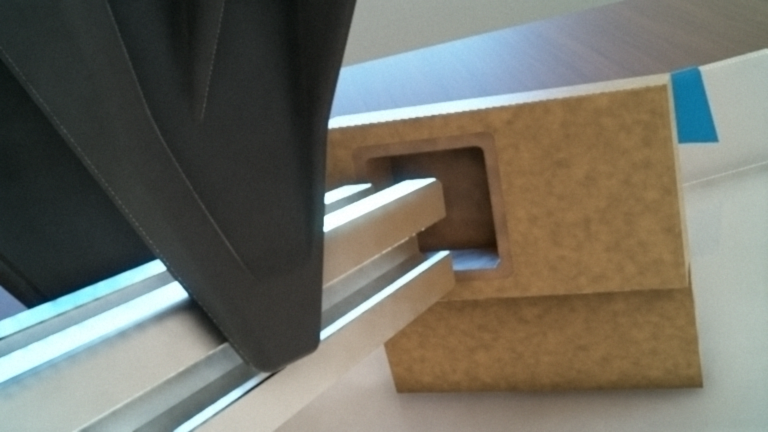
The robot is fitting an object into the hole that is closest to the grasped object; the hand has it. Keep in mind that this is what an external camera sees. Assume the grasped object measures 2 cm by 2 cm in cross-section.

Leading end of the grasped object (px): [397, 237]
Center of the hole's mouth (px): [431, 212]
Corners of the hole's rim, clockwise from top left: [364, 158], [482, 144], [500, 267], [384, 274]
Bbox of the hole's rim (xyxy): [364, 144, 500, 274]
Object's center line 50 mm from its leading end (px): [246, 322]
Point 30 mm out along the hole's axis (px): [380, 258]
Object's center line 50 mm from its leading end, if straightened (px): [280, 341]
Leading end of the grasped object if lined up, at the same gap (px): [416, 226]

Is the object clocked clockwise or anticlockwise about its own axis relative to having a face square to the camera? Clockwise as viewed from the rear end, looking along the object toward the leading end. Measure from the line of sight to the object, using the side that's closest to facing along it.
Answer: Clockwise

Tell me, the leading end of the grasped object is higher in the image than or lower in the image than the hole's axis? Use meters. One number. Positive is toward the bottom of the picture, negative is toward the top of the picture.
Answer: +0.0024

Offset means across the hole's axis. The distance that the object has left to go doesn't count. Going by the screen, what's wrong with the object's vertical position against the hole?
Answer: It's low

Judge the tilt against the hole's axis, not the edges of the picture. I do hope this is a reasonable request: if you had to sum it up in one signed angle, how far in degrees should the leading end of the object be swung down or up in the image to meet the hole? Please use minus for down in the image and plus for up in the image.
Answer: +2°

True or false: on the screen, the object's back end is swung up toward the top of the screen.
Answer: True

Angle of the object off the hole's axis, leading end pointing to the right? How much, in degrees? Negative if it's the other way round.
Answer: +6

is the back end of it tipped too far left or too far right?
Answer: left
